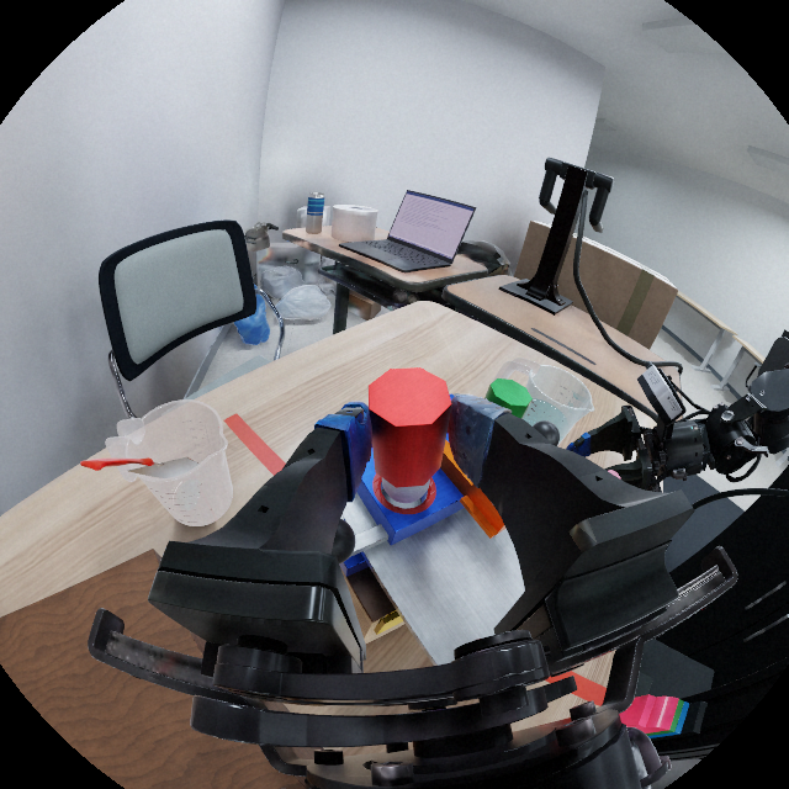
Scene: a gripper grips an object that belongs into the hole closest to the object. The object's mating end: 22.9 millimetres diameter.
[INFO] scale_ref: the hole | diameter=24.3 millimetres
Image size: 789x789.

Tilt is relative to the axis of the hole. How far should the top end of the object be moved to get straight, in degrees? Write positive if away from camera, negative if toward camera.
+8.6°
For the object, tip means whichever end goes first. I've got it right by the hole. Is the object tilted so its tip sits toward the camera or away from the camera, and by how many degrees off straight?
Tip away from the camera, 8.6°
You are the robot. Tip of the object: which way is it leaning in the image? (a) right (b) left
a
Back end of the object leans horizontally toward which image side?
Left
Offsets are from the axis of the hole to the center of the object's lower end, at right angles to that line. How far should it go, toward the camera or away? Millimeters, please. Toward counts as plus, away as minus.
-2.6 mm
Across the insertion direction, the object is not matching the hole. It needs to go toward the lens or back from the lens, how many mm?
Back from the lens, 2.6 mm.
